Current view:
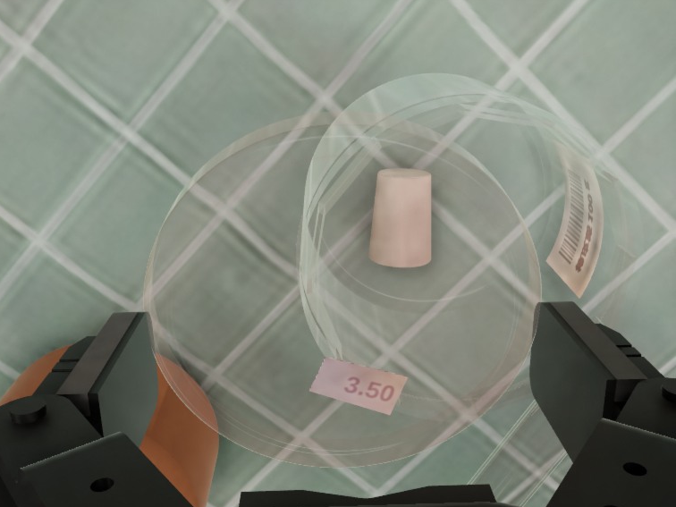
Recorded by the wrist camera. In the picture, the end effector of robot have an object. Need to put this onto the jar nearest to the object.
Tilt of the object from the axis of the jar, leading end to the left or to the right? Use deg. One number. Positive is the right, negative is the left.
2
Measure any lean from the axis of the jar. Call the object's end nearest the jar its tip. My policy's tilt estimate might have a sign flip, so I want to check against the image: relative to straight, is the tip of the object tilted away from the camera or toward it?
The tip is tilted toward the camera.
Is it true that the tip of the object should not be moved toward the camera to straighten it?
Yes
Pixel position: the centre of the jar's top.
[471, 276]
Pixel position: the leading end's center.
[341, 295]
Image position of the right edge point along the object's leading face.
[525, 240]
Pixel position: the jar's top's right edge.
[634, 224]
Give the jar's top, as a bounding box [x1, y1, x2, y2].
[307, 110, 634, 415]
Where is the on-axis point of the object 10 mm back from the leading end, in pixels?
[344, 320]
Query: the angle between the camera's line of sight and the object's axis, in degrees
31°
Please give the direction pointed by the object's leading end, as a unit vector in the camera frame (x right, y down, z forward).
[-0.03, -0.45, 0.89]
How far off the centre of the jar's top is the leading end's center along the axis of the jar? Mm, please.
5.2 mm
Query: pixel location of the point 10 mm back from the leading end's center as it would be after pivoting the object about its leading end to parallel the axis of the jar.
[343, 315]
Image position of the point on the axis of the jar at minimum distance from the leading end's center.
[476, 285]
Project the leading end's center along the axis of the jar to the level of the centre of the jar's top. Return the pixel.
[341, 286]
